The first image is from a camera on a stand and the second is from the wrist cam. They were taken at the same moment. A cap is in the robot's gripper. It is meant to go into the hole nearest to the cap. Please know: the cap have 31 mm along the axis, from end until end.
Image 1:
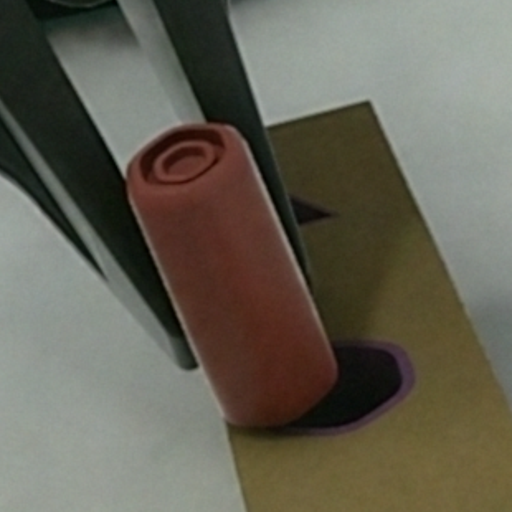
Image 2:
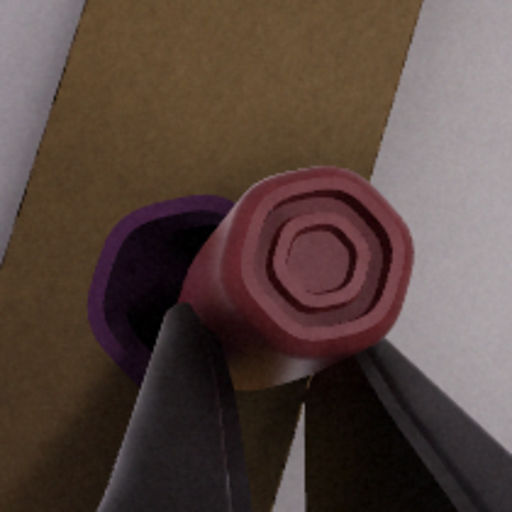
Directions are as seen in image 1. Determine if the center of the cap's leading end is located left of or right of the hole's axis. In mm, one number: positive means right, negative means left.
-5.3
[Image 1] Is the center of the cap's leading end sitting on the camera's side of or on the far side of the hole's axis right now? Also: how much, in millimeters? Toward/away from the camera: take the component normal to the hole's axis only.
Camera's side, 0.4 mm
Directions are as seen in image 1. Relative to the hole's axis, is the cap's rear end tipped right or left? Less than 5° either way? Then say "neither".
Left
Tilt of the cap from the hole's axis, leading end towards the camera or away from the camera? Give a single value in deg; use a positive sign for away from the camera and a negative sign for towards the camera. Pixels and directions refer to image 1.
8
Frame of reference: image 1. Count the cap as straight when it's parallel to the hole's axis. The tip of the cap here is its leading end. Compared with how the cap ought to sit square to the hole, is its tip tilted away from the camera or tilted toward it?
Away from the camera
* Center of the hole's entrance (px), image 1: (333, 386)
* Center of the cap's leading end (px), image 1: (278, 384)
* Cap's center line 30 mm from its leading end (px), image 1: (184, 161)
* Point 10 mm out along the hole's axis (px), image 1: (314, 305)
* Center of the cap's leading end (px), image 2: (253, 312)
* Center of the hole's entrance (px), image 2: (191, 296)
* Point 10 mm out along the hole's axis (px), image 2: (183, 295)
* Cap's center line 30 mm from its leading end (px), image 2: (321, 258)
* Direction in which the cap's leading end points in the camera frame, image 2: [-0.15, 0.19, 0.97]
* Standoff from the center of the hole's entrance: 2.4 mm
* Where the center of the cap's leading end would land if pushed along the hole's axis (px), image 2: (254, 312)
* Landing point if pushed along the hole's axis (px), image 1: (283, 403)
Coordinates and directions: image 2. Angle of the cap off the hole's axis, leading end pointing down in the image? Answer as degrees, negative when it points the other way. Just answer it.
6
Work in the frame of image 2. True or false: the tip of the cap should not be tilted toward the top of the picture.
False
